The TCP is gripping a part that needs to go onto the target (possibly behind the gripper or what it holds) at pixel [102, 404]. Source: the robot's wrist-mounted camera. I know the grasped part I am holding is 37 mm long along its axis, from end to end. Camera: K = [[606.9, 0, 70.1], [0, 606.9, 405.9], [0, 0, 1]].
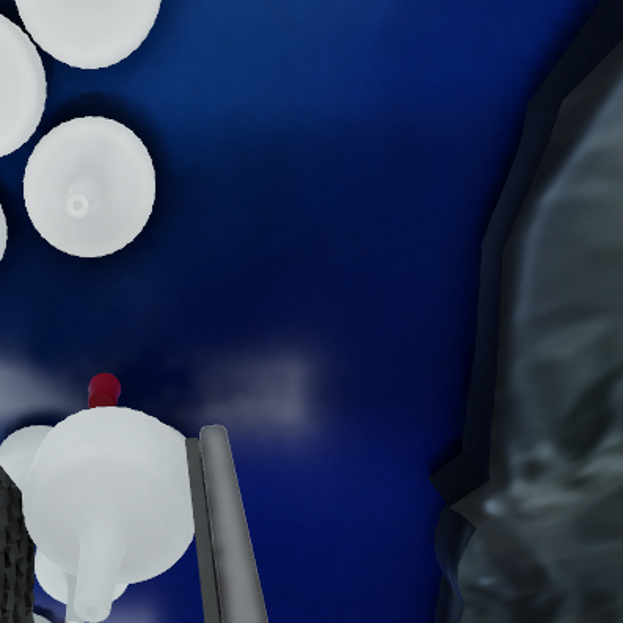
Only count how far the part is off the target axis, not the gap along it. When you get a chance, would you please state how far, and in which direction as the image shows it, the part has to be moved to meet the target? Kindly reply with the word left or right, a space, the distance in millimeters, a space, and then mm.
left 4.5 mm
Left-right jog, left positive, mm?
4.5 mm
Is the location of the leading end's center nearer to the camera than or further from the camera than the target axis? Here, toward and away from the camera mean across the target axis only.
Further
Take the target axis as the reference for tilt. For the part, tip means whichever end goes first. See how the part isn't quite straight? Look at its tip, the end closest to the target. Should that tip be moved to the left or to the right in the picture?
Left
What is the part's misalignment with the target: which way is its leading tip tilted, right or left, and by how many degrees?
Right, 2 degrees
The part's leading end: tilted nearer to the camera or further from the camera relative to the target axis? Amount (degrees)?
1° further
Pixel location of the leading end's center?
(113, 479)
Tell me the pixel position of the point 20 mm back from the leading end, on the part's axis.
(103, 539)
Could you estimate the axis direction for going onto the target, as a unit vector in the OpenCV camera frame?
[0.11, -0.44, 0.89]
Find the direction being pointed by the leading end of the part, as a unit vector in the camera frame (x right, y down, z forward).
[0.15, -0.41, 0.90]
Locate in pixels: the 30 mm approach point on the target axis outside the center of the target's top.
(91, 471)
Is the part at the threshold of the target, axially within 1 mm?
No
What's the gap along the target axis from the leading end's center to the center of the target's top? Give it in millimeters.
26.1 mm
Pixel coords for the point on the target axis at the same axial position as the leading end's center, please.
(93, 460)
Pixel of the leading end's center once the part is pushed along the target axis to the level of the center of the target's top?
(119, 420)
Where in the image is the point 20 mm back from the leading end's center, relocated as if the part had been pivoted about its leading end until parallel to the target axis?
(107, 541)
